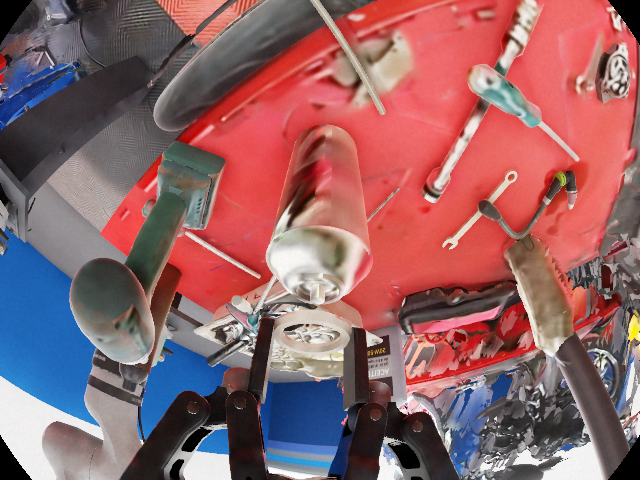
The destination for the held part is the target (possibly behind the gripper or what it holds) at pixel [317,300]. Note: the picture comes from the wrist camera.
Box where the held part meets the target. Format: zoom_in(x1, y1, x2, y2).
zoom_in(230, 260, 360, 390)
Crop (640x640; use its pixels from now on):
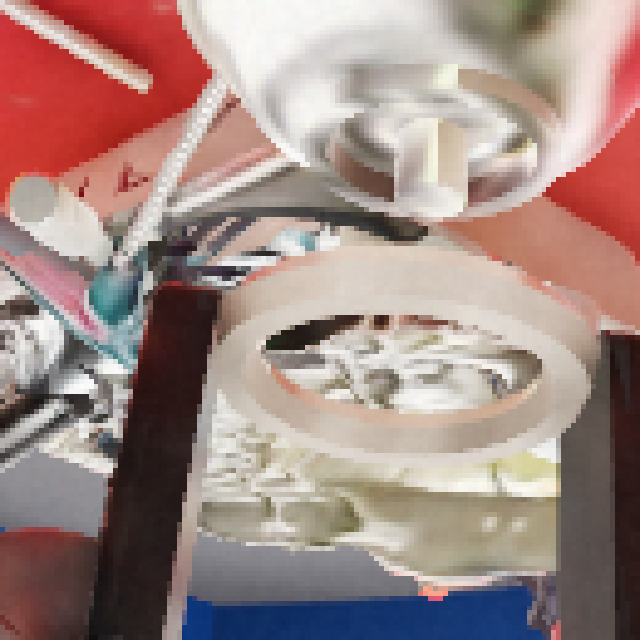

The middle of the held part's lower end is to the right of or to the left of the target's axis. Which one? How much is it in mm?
1.9 mm left

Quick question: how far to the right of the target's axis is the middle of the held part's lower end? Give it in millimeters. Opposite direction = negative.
-1.9

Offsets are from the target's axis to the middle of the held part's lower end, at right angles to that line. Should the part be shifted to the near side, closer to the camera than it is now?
No

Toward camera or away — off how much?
2.5 mm toward the camera.

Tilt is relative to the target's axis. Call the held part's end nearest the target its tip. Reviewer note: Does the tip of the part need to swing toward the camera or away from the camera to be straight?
The tip needs to swing 7° toward the camera.

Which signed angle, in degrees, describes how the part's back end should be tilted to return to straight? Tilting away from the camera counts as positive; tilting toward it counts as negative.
+7°

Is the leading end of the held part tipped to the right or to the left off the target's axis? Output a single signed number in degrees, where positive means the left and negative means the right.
-1

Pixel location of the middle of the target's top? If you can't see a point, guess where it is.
(429, 201)

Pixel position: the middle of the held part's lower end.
(403, 345)

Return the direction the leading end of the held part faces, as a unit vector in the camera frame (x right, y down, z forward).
[0.05, -0.65, 0.76]

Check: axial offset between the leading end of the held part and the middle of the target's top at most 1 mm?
No

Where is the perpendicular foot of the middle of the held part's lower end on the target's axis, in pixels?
(421, 354)

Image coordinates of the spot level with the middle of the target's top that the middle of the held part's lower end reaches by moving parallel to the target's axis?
(412, 189)

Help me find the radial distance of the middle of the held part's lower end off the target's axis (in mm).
3.2
